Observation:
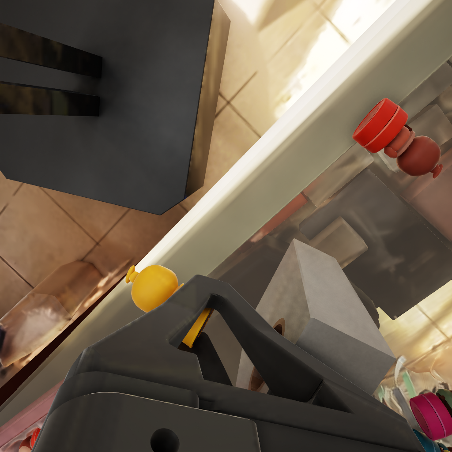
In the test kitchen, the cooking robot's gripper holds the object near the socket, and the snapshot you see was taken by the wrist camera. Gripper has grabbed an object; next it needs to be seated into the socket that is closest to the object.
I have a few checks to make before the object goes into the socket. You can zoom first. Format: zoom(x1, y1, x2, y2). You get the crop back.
zoom(60, 172, 340, 452)
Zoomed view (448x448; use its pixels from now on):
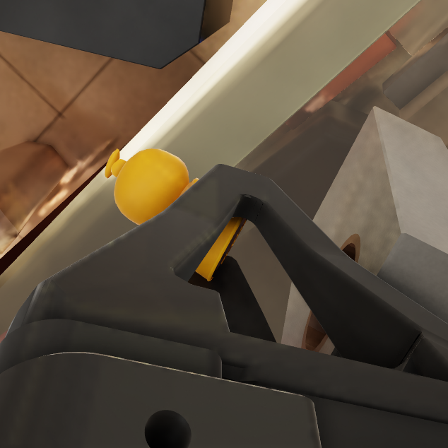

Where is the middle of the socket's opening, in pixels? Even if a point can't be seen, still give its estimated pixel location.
(330, 295)

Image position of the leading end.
(235, 237)

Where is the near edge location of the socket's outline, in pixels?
(342, 302)

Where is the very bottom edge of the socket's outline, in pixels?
(306, 351)

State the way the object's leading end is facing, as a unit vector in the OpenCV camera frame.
[0.87, 0.48, -0.13]

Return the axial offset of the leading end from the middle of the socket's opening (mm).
25.3

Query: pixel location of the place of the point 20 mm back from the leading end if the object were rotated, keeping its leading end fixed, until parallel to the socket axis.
(159, 199)

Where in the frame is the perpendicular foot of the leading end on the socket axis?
(231, 245)

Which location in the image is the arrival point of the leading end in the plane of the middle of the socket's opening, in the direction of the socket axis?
(332, 285)

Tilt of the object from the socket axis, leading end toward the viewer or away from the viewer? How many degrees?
4 degrees toward

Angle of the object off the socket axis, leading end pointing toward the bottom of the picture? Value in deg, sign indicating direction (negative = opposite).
4

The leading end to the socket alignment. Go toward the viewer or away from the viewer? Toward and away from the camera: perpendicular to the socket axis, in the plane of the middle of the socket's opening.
toward

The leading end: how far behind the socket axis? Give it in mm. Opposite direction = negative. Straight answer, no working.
1.7
